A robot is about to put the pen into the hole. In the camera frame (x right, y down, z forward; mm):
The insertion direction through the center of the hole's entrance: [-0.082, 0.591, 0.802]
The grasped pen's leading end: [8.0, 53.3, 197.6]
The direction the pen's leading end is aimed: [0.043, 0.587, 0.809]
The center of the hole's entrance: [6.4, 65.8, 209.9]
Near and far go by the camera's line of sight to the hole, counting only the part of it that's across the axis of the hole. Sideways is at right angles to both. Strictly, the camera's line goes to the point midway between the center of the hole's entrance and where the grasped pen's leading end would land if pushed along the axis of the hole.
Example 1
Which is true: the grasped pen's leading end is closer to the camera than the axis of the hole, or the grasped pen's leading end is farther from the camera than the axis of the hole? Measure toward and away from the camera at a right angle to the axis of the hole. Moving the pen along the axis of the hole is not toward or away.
farther
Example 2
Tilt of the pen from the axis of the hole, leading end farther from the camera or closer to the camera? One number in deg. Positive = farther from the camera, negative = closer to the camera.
+3
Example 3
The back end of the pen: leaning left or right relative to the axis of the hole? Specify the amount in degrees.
7° left
